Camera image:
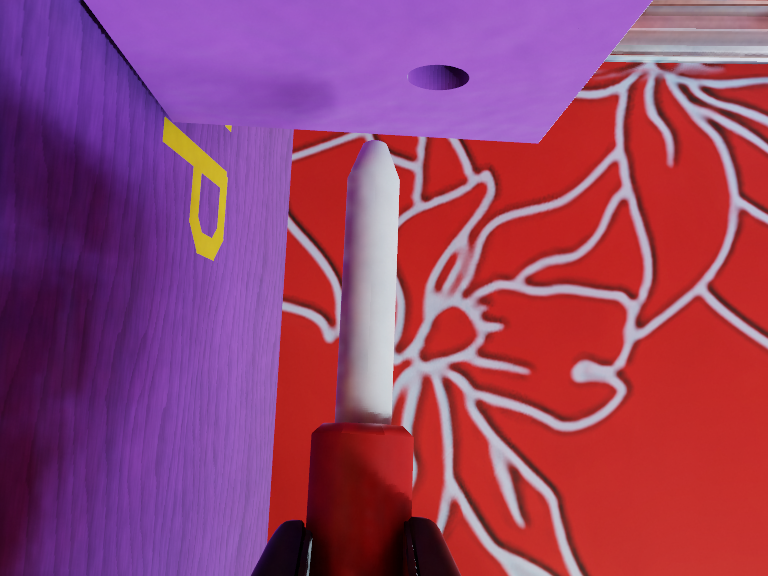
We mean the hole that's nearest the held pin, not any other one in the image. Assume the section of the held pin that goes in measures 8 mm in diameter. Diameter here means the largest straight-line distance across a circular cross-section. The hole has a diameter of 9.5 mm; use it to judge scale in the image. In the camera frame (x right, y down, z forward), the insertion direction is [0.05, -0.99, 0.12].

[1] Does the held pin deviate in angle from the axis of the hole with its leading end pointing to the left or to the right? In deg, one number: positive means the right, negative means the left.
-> -1

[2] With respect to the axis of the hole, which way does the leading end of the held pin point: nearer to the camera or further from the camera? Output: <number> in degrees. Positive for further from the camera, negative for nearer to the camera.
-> 7

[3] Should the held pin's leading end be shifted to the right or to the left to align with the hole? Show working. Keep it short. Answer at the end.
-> Leading end at (375, 144), hole at (438, 78)
Gap along the axis ≈ 9.5 mm
Pushed straight in, it lands at (378, 85)
Its miss has a component of 59.5 px to the left
Scale that way ≈ 6.48 px/mm
Offset = 59.5 / 6.48 = 9.2 mm
Final answer: Right

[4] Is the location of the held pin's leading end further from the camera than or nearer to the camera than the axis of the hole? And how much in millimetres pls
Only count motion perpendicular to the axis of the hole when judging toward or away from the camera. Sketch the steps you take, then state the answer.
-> Leading end at (375, 144), hole at (438, 78)
Gap along the axis ≈ 9.5 mm
Pushed straight in, it lands at (378, 85)
Its miss has a component of 9.7 px further from the camera
Scale that way ≈ 2.59 px/mm
Offset = 9.7 / 2.59 = 3.7 mm
Final answer: 3.7 mm further

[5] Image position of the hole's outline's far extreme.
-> (436, 90)

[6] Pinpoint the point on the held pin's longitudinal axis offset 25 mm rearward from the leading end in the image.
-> (368, 300)

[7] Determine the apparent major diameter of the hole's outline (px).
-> 63

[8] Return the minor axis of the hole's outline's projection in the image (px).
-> 25

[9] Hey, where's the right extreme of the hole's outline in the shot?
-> (469, 79)

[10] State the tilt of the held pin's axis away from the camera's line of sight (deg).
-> 65

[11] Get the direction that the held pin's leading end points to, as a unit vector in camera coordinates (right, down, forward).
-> [0.04, -0.97, 0.24]

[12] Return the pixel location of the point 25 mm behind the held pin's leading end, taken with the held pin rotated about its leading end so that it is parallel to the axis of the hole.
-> (367, 303)
